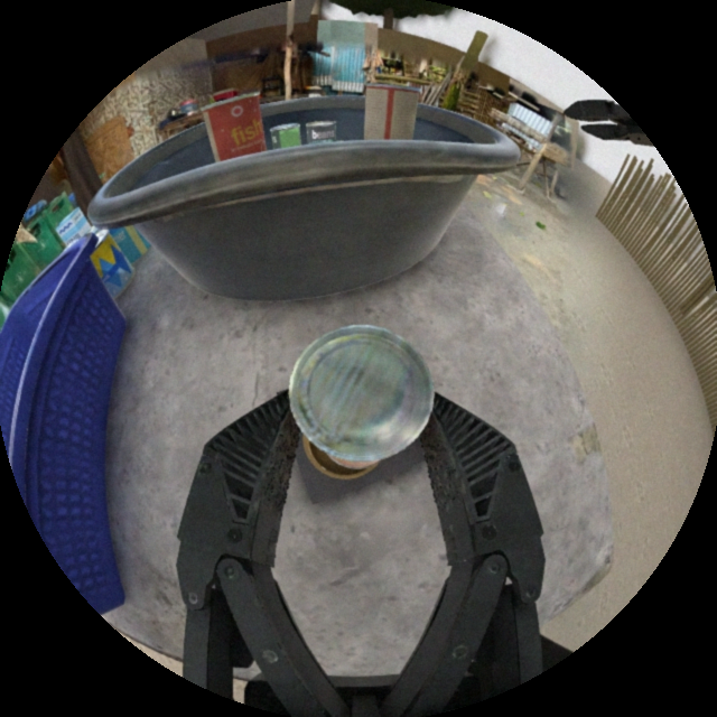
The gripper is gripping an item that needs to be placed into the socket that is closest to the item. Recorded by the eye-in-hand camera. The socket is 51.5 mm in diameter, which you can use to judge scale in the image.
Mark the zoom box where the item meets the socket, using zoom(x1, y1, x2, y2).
zoom(250, 360, 430, 540)
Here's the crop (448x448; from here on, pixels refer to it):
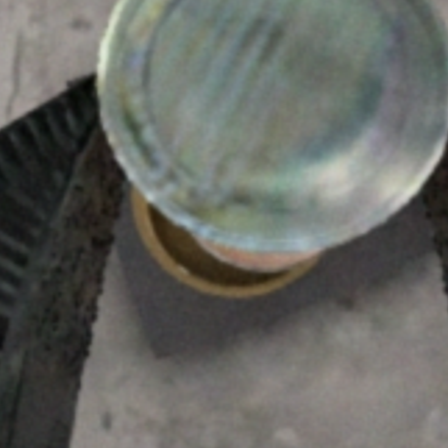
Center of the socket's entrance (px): (236, 192)
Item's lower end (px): (267, 178)
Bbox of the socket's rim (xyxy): [142, 102, 331, 286]
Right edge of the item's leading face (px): (361, 178)
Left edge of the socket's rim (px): (141, 189)
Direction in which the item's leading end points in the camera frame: [-0.02, 0.45, 0.89]
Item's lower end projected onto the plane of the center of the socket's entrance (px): (267, 179)
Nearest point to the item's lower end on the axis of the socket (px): (236, 191)
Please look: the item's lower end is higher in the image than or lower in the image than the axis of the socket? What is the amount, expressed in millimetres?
3.7 mm higher
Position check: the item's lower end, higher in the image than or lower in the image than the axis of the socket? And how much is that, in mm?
3.7 mm higher
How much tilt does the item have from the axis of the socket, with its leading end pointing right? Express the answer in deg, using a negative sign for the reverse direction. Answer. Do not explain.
0.3
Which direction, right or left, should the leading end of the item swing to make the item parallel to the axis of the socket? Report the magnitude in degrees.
0.3° left
